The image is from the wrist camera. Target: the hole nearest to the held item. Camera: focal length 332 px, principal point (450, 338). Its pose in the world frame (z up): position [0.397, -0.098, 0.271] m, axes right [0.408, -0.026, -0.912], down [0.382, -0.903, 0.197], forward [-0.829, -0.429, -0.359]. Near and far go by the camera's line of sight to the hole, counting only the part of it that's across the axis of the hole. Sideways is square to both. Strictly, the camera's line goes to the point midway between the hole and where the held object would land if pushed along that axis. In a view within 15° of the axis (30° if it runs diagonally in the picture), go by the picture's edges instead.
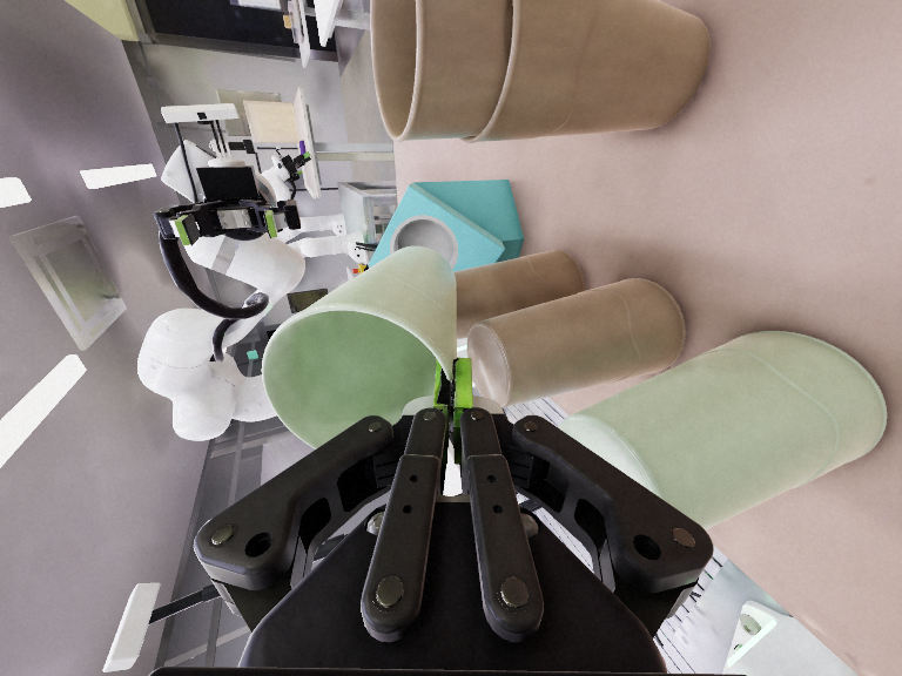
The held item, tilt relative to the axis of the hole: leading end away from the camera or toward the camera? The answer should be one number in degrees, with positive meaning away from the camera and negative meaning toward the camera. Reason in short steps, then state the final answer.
If it were straight, the held item would be seen about 21° from end-on
It's seen about 21° from end-on
Its back end leans 21 - 21 = 0°
Final answer: 0
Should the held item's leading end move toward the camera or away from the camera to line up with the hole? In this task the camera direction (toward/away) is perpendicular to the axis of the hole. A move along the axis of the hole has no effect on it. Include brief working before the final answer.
Leading end at (418, 283), hole at (424, 251)
Gap along the axis ≈ 116.5 mm
Pushed straight in, it lands at (429, 249)
Its miss has a component of 3.3 px toward the camera
Scale that way ≈ 0.83 px/mm
Offset = 3.3 / 0.83 = 4.0 mm
Final answer: away
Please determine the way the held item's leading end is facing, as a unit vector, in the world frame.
[-0.88, 0.04, -0.48]
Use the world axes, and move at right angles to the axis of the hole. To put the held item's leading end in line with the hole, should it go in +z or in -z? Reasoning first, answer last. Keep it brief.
Move right ≈ -5.2 mm, along [0.38, -0.38, -0.84]
Move away from the camera ≈ 4.0 mm, along [-0.22, -0.92, 0.32]
z: -5.2 × -0.84 + 4.0 × 0.32 = 5.6 mm
Final answer: +z
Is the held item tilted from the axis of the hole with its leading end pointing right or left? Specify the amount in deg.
right, 4°
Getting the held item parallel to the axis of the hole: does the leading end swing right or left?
left
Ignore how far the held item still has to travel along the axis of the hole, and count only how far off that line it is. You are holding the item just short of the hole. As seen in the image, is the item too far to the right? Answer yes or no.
Yes
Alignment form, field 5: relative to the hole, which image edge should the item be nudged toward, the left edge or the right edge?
Left edge
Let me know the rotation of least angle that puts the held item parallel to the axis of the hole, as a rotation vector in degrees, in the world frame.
[1, 3, -1]
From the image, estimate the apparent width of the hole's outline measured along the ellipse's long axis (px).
62 px
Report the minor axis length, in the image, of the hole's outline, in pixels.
59 px
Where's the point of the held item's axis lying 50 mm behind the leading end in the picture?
(407, 305)
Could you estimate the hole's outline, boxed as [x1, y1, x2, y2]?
[393, 219, 454, 280]
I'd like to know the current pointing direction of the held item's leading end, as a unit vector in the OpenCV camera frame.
[0.08, -0.46, 0.88]
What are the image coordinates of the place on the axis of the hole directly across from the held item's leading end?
(411, 285)
